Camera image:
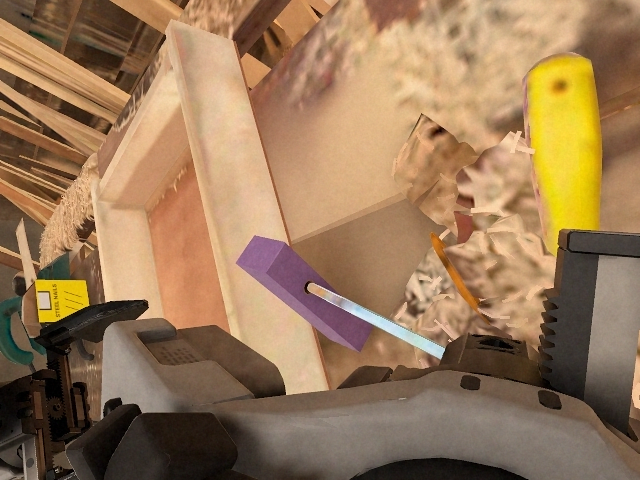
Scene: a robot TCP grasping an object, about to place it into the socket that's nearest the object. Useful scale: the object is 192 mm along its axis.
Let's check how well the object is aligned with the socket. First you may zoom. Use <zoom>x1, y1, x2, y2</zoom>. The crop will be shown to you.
<zoom>270, 230, 370, 330</zoom>
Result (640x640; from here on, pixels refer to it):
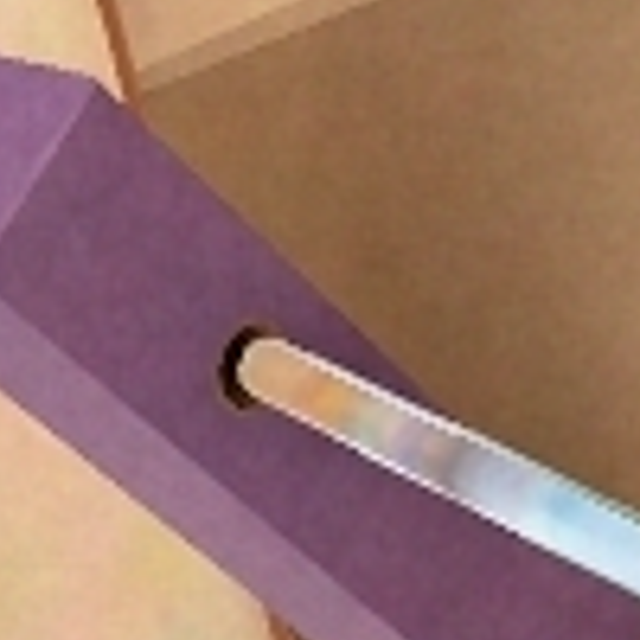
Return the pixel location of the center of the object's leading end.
(260, 364)
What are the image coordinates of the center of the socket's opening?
(252, 366)
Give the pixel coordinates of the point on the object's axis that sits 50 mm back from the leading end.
(472, 470)
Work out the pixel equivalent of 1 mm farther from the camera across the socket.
6.7
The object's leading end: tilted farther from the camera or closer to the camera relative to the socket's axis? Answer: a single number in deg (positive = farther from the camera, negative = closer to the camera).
18.0
